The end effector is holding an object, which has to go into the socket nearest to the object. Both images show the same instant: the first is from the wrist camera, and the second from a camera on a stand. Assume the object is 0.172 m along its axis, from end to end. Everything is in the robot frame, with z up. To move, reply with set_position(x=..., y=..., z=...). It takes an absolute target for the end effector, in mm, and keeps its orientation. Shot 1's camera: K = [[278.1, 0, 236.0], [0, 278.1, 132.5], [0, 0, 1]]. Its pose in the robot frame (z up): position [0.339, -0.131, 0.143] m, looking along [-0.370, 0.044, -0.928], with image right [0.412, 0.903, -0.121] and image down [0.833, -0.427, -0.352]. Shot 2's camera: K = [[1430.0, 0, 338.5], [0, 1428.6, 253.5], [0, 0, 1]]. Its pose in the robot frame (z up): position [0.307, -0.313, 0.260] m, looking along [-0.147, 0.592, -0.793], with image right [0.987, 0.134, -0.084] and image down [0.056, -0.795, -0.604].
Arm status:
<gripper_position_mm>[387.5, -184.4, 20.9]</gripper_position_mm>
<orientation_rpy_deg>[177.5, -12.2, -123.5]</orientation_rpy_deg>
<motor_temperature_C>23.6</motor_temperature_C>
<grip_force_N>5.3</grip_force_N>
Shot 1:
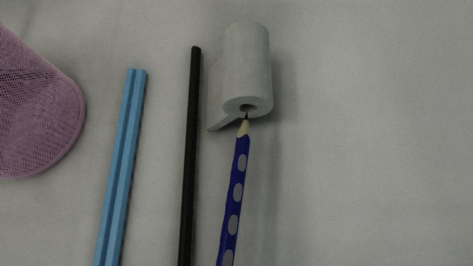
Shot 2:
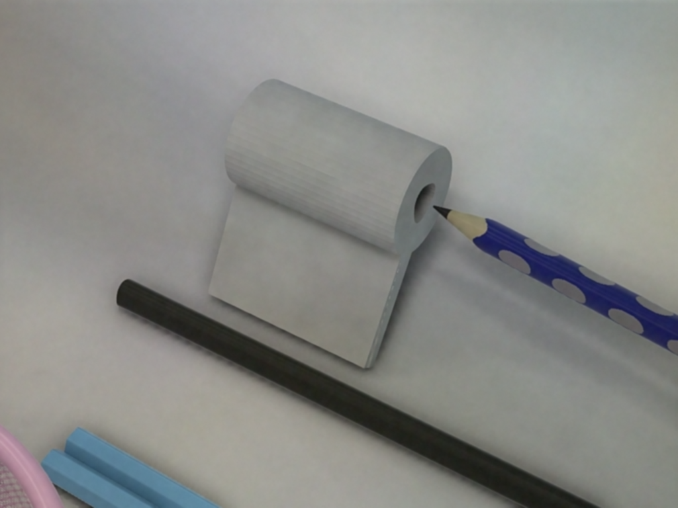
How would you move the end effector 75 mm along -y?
set_position(x=387.5, y=-259.4, z=20.9)
